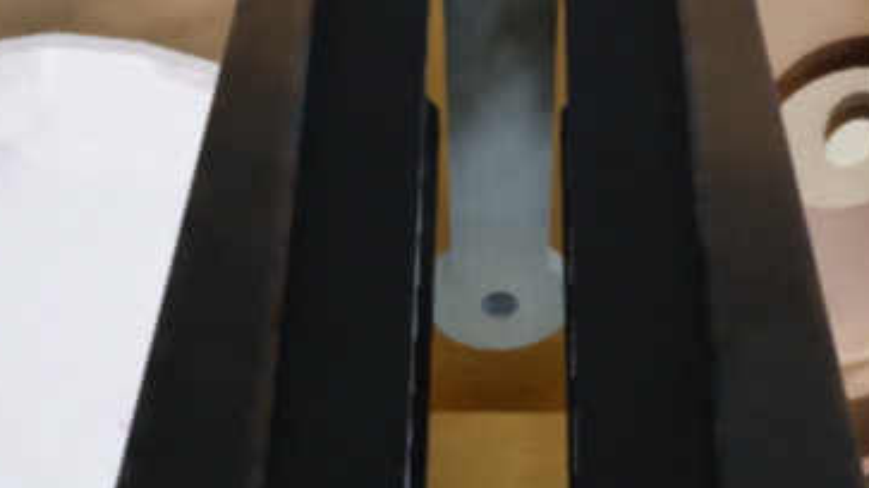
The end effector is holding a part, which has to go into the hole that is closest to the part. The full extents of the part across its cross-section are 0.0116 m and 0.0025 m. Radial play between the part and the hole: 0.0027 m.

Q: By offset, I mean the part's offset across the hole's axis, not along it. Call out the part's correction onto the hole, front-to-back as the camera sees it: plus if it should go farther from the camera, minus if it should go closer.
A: +2.0 mm
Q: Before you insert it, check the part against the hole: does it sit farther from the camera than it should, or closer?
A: Closer
